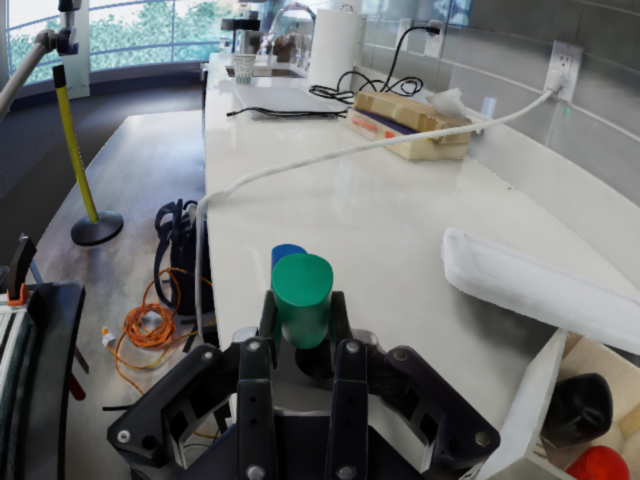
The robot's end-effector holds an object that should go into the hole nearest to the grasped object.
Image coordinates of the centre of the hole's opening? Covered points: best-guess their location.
(320, 357)
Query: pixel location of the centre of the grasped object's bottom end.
(304, 327)
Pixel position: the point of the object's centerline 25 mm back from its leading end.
(304, 311)
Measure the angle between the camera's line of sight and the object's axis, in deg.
20.2
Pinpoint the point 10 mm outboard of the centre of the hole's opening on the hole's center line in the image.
(322, 348)
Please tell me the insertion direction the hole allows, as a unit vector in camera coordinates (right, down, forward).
[-0.11, 0.81, 0.57]
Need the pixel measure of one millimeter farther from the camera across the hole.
1.3
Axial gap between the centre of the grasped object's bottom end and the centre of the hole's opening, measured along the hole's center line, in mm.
22 mm
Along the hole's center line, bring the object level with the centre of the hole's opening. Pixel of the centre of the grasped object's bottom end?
(302, 348)
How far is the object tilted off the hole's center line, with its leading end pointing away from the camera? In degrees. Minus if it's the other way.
20.2
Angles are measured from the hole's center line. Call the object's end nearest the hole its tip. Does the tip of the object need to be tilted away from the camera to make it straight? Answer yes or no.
no
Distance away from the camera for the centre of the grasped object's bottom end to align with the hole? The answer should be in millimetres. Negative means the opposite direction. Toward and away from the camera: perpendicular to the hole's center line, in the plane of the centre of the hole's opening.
-4
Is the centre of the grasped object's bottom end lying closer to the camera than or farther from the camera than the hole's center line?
Farther
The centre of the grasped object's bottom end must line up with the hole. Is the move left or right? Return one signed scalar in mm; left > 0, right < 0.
-12
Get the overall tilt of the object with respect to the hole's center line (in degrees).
20.4
